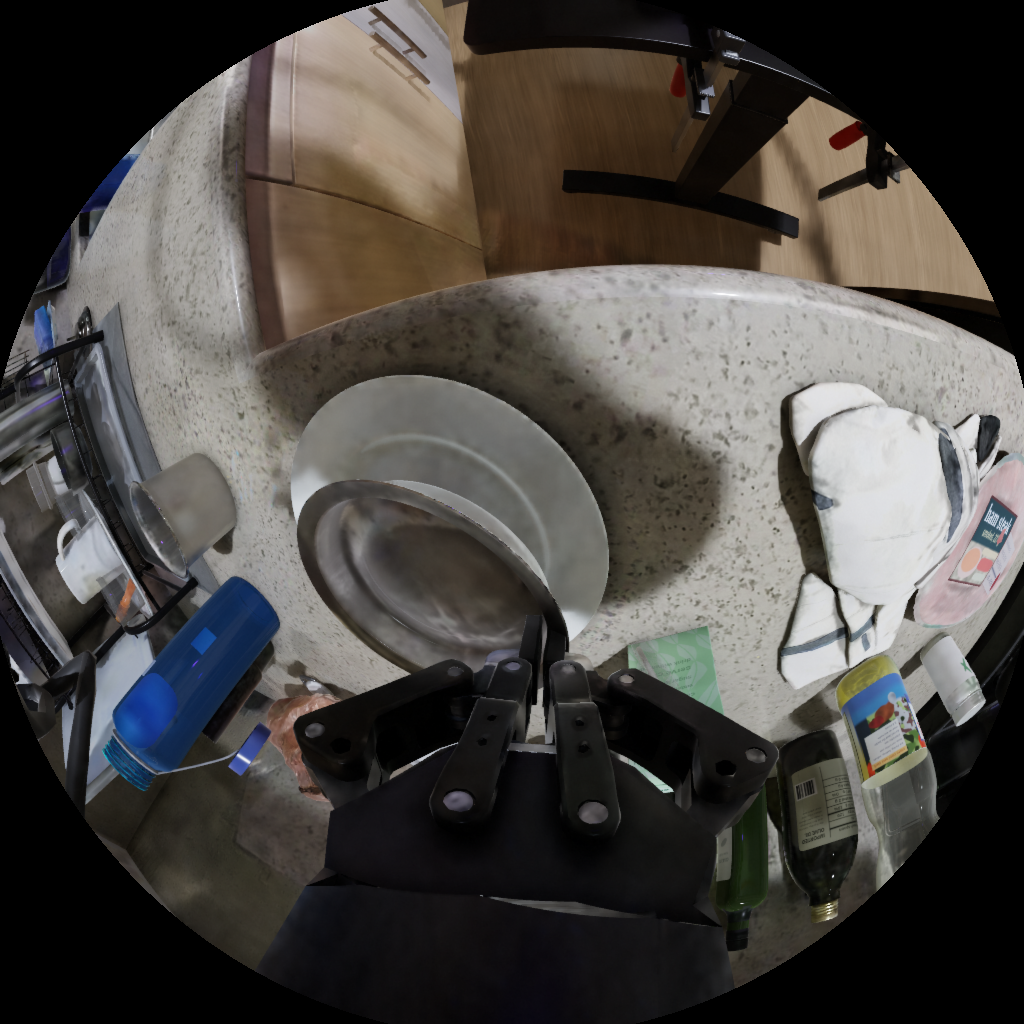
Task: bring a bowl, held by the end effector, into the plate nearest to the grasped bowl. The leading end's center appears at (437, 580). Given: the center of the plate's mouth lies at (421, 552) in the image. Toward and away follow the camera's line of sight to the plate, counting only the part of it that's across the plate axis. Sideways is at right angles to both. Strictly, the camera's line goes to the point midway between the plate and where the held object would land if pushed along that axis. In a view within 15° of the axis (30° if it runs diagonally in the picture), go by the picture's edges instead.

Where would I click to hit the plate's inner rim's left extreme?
(297, 464)

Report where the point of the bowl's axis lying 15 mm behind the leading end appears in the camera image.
(424, 601)

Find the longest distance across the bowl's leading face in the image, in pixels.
229 px

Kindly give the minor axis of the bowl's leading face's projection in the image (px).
138 px

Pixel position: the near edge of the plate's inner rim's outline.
(504, 420)

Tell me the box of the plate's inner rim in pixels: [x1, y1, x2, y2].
[295, 388, 588, 656]

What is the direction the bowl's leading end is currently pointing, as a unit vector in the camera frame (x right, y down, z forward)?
[0.28, -0.55, 0.78]

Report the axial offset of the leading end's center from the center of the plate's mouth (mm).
37 mm

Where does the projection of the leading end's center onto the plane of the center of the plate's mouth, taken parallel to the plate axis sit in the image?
(462, 538)

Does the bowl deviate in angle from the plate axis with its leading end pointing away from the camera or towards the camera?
Towards

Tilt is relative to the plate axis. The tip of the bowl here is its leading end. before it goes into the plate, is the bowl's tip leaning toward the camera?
yes

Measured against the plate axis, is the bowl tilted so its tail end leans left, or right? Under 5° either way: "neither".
neither

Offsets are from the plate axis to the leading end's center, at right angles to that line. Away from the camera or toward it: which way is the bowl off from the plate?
toward

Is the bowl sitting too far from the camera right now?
No
